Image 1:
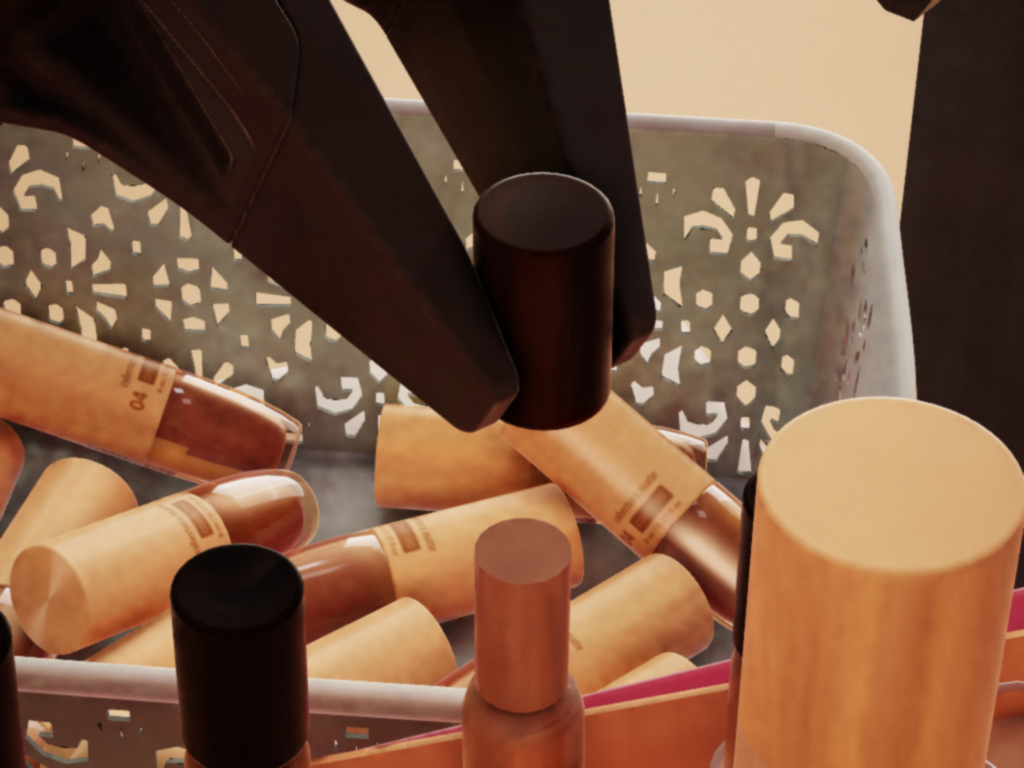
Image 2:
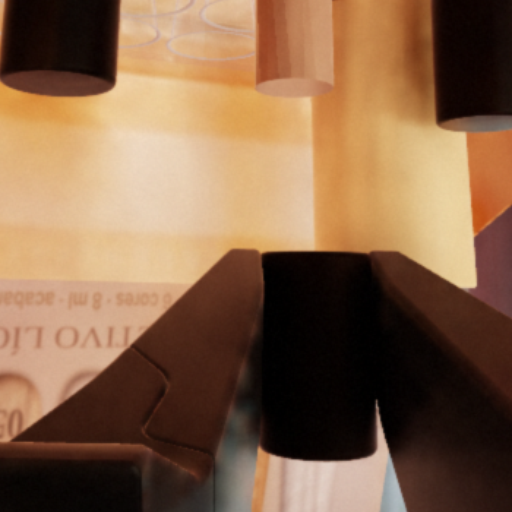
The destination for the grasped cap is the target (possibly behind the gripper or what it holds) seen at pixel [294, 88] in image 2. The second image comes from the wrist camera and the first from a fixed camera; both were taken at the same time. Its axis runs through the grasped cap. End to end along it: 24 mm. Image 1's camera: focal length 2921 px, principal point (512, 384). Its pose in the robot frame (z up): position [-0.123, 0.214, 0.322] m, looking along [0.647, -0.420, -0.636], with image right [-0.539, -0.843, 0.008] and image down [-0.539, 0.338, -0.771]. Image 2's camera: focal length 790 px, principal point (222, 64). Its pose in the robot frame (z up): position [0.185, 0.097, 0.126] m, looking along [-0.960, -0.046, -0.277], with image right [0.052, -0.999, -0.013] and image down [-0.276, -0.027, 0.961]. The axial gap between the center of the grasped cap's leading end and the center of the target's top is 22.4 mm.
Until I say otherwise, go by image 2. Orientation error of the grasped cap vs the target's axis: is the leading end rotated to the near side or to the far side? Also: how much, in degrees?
Near side, 1°
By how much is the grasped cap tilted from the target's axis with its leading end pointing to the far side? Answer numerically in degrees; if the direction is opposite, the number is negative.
-1
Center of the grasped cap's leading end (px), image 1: (542, 389)
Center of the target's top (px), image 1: (522, 550)
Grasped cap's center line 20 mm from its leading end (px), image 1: (546, 241)
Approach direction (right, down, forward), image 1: [-0.01, 0.77, 0.64]
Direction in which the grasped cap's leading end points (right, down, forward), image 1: [-0.01, 0.77, 0.64]
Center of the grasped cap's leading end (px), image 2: (314, 252)
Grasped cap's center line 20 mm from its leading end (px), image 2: (317, 417)
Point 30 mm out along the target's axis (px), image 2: (296, 313)
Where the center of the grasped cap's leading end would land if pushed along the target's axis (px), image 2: (311, 88)
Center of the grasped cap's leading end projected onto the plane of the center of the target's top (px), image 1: (539, 541)
